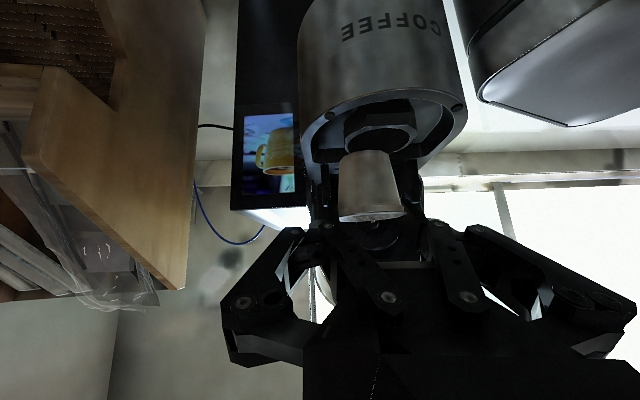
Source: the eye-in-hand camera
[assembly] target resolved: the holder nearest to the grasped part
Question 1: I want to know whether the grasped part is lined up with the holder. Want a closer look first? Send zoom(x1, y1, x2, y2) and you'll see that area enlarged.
zoom(300, 80, 470, 250)
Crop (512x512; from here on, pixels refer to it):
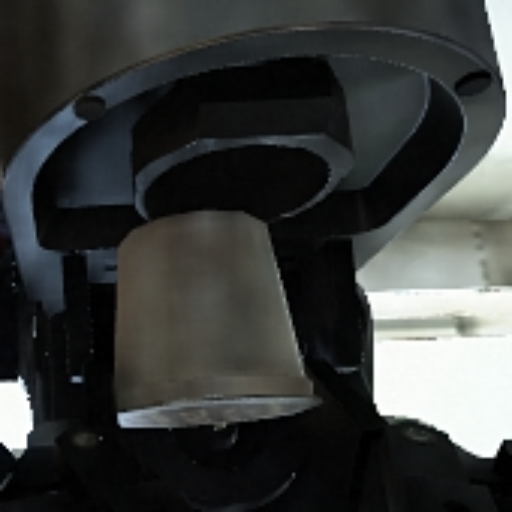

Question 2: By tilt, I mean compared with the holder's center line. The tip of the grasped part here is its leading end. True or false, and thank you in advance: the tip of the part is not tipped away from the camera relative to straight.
True

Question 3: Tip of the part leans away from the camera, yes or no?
No

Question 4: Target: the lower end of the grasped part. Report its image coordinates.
[191, 239]

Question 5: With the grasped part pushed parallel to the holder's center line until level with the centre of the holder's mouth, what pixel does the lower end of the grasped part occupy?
[186, 192]

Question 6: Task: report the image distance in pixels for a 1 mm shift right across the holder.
4.1

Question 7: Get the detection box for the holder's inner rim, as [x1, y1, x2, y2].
[143, 142, 329, 228]

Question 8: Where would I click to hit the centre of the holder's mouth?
[234, 190]

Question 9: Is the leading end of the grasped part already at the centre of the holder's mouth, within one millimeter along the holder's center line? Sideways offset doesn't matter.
no

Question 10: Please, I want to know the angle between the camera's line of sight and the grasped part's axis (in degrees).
69 degrees

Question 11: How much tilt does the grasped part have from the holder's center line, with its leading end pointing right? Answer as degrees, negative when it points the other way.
0

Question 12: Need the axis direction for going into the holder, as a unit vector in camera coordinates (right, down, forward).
[-0.06, -0.97, 0.23]

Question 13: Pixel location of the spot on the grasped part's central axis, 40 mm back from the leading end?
[208, 397]

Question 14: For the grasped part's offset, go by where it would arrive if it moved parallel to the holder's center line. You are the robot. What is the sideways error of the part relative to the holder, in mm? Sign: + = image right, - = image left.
-12 mm

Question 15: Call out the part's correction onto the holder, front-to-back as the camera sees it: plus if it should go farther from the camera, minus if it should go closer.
+3 mm

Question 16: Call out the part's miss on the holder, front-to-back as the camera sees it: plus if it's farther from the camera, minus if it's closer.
-3 mm

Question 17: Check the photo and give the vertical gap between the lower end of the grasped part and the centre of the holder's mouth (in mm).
13 mm
